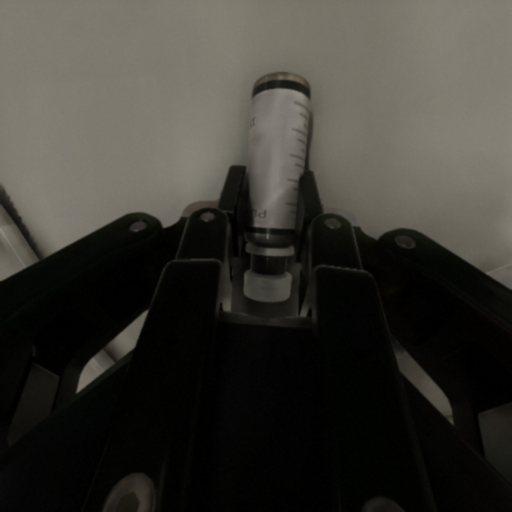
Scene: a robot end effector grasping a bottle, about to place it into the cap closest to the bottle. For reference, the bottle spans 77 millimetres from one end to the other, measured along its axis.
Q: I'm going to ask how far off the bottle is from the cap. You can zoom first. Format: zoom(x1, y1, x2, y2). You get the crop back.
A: zoom(190, 150, 360, 320)
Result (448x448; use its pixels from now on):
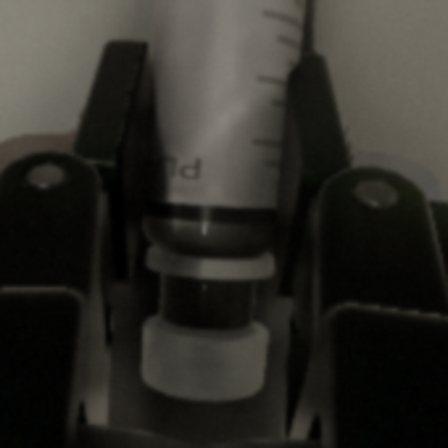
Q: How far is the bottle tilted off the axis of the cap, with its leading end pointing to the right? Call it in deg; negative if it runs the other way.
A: 0.2
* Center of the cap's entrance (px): (205, 326)
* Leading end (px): (205, 319)
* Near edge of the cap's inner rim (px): (205, 339)
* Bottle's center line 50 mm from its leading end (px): (227, 19)
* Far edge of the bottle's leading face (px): (206, 309)
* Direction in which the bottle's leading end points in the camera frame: [-0.06, 0.98, 0.17]
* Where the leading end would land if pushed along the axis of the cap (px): (205, 326)
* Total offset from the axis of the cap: 0.1 mm
